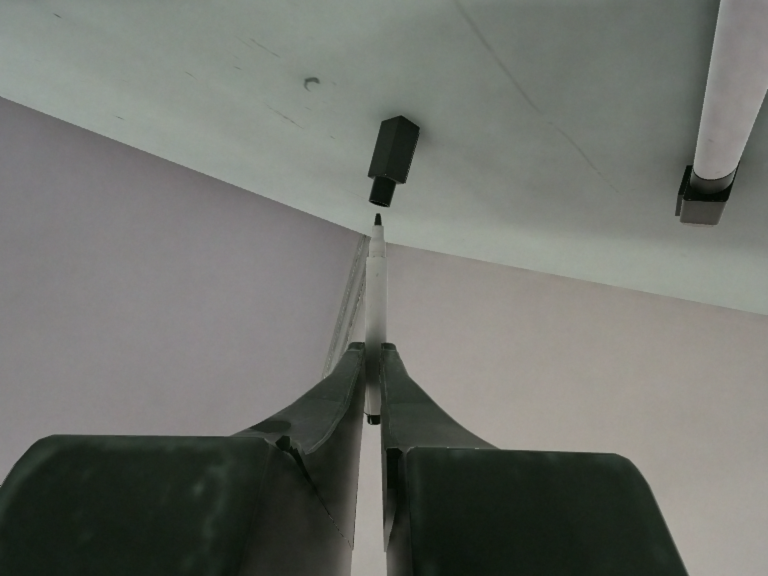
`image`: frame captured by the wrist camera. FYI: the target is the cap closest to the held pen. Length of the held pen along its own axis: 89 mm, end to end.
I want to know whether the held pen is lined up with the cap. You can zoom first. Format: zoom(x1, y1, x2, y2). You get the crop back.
zoom(300, 170, 420, 290)
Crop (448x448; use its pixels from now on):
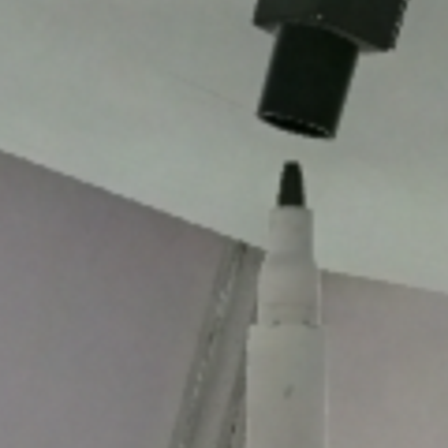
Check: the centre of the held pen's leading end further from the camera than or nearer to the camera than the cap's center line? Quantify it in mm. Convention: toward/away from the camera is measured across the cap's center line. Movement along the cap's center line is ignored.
further, 2.3 mm
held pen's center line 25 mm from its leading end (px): (288, 386)
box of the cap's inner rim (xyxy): [262, 115, 327, 137]
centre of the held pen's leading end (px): (292, 161)
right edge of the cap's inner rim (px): (328, 136)
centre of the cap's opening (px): (295, 126)
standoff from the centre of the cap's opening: 3.4 mm
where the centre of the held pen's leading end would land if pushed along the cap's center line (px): (299, 132)
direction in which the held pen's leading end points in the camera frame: [0.02, -1.00, -0.06]
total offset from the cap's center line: 2.4 mm
